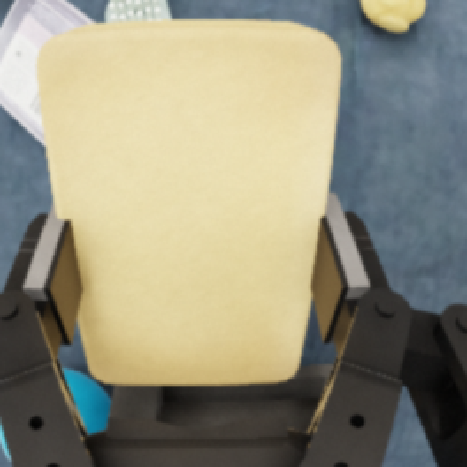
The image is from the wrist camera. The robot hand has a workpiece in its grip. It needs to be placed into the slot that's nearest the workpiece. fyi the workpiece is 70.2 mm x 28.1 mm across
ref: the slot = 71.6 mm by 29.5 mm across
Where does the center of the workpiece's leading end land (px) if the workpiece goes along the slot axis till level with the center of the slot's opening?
[195, 407]
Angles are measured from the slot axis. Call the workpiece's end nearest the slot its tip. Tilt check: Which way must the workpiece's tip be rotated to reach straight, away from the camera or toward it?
The tip must be rotated 3° toward the camera.
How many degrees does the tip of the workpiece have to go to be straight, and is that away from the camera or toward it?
3°, toward the camera
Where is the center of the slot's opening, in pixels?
[246, 405]
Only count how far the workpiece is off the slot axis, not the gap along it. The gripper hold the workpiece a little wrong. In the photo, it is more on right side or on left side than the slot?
Left side
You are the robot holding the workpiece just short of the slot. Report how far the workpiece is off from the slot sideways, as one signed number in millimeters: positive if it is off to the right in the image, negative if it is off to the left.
-20 mm
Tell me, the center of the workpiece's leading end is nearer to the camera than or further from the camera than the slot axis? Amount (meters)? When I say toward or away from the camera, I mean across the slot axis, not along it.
0.002 m nearer
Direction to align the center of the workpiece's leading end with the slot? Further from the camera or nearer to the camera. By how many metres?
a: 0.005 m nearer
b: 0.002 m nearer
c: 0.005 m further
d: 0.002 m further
d
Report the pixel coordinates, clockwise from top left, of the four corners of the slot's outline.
[159, 379], [326, 375], [341, 427], [153, 434]
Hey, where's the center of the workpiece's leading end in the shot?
[194, 358]
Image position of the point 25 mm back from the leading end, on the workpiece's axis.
[192, 305]
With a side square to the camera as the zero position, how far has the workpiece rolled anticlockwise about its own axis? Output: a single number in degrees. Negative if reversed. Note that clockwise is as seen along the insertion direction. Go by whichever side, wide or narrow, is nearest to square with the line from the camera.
-1
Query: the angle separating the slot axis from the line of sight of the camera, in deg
41
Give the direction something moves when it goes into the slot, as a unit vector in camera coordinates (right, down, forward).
[0.00, 0.90, 0.43]
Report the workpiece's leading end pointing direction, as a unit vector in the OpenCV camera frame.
[0.00, 0.88, 0.48]
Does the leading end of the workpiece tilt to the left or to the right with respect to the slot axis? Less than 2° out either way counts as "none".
none
